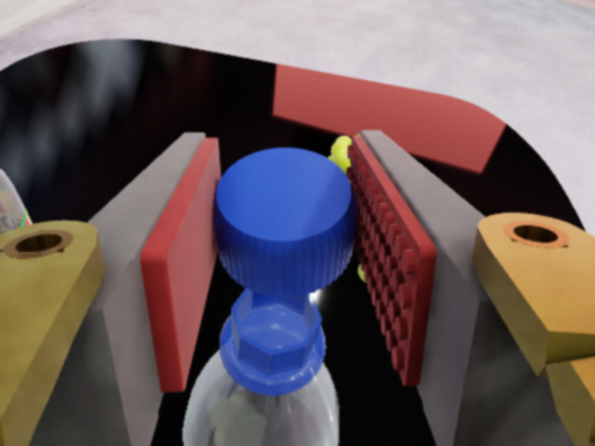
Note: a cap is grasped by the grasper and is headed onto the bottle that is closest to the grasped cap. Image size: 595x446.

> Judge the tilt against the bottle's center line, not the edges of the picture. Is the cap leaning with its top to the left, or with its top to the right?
Top to the left

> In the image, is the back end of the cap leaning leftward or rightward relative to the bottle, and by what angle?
Leftward, 6°

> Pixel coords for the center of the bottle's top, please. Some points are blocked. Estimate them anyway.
(276, 313)

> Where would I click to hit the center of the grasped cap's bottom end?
(285, 241)

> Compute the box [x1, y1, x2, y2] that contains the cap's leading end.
[218, 194, 352, 297]

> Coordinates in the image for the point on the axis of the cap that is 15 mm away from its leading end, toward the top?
(284, 193)

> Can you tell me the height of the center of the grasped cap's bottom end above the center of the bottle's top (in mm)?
31.2 mm

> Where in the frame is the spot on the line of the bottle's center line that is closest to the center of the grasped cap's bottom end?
(285, 240)

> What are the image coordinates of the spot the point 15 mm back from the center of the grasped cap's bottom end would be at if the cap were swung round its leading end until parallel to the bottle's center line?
(291, 194)

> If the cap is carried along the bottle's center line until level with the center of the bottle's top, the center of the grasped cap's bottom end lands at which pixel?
(276, 313)
